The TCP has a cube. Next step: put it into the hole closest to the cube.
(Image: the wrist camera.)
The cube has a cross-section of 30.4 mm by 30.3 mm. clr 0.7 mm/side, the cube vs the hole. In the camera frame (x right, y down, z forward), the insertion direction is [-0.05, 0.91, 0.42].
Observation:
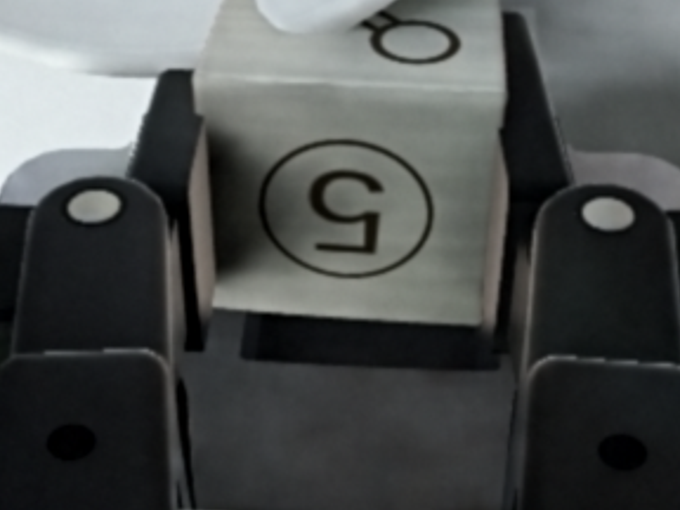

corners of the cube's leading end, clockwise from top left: (248, 155), (480, 169), (482, 328), (206, 309)
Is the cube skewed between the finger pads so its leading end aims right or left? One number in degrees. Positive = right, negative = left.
0
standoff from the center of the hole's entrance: 0.014 m
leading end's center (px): (354, 235)
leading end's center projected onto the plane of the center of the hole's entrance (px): (350, 319)
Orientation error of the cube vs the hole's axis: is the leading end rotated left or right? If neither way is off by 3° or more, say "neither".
neither
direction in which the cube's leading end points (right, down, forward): [-0.03, 0.90, 0.43]
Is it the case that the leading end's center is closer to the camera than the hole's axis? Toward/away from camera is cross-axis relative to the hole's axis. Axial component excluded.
yes
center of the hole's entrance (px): (372, 283)
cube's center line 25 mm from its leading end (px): (358, 54)
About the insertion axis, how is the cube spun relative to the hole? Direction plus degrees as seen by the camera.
CW 3°
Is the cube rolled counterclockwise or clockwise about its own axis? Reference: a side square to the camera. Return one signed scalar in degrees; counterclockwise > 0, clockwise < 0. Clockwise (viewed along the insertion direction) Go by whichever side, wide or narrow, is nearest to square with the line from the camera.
-4
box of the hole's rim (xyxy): [238, 205, 500, 371]
